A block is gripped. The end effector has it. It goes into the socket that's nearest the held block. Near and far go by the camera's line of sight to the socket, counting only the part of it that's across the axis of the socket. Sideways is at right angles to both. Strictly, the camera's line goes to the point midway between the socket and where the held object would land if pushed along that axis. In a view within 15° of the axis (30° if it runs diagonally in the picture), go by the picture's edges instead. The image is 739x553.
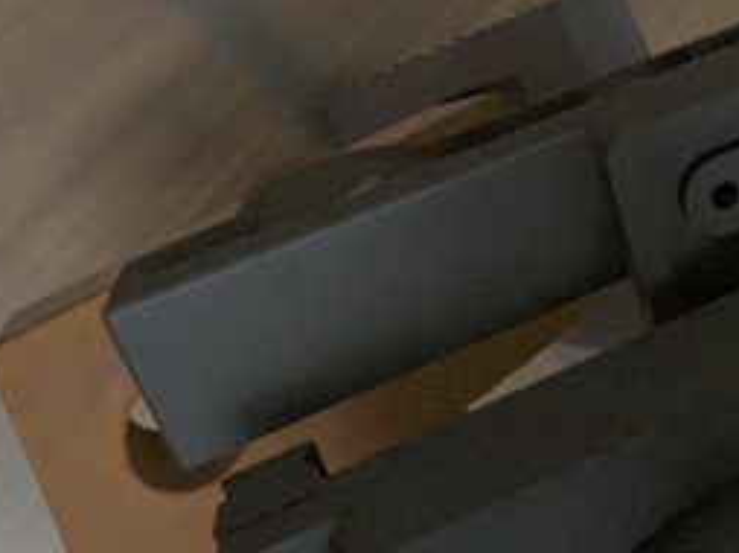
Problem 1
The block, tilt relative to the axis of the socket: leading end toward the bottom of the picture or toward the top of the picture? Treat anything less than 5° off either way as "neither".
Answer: neither
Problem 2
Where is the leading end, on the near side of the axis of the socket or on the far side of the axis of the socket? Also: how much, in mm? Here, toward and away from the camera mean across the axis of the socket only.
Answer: 7.5 mm to the near side
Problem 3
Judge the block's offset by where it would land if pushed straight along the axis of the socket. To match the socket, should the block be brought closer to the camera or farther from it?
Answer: Farther
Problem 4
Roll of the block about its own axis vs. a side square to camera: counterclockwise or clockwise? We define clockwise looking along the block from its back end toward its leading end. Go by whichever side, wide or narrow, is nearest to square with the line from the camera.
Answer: Clockwise
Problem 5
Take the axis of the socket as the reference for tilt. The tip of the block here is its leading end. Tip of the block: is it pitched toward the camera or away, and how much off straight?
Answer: Toward, 6°
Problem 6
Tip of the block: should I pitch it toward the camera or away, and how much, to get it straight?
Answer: Away, 6°
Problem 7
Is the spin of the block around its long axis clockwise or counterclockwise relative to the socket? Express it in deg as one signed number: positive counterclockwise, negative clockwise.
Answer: 0
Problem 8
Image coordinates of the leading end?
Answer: [508, 199]
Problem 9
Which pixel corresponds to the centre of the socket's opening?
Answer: [519, 183]
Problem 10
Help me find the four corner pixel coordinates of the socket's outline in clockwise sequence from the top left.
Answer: [439, 99], [517, 74], [612, 282], [520, 276]
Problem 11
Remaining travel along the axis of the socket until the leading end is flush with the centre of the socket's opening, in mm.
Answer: 9.5 mm
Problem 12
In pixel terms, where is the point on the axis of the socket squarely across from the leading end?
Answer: [492, 201]
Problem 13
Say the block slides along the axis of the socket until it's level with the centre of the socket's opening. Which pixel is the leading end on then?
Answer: [535, 180]
